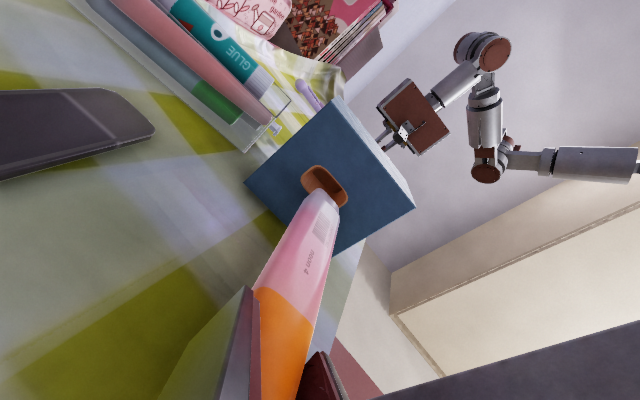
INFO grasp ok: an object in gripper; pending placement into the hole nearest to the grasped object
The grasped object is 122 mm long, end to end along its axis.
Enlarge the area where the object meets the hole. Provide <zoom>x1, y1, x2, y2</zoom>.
<zoom>210, 110, 420, 320</zoom>
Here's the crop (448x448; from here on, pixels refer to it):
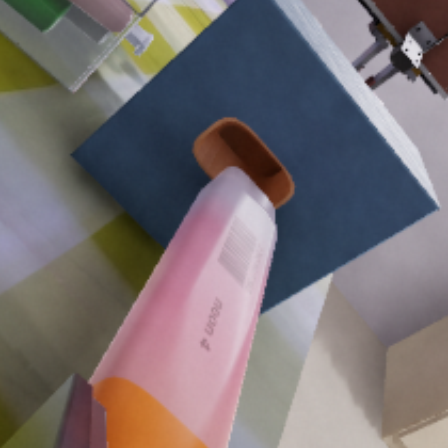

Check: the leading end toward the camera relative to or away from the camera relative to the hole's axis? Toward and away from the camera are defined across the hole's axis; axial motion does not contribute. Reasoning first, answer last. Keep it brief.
Leading end at [245, 195], hole at [243, 169]
Gap along the axis ≈ 6.9 mm
Pushed straight in, it lands at [249, 186]
Its miss has a component of 14.3 px away from the camera
Scale that way ≈ 2.86 px/mm
Offset = 14.3 / 2.86 = 5.0 mm
Answer: Away

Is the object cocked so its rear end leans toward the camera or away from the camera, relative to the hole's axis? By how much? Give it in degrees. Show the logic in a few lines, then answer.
Leading end at [245, 195]
50 mm back along its center line: [205, 298]
If it were straight, that would be at [213, 296]
The difference has a component of 4.3 px away from the camera
At about 3.55 px/mm, that's 4.3 / 3.55 = 1.2 mm
Its rear end leans asin(1.2 / 50) = 1° that way, so its leading end points toward the camera
Answer: Away, 1°

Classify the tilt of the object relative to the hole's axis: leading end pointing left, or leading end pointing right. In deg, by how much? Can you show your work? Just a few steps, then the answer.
Leading end at [245, 195]
50 mm back along its center line: [205, 298]
If it were straight, that would be at [213, 296]
The difference has a component of 6.9 px left
At about 4.51 px/mm, that's 6.9 / 4.51 = 1.5 mm
Its rear end leans asin(1.5 / 50) = 2° that way, so its leading end points right
Answer: Right, 2°

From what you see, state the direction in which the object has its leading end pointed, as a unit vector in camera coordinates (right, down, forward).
[0.20, -0.45, 0.87]
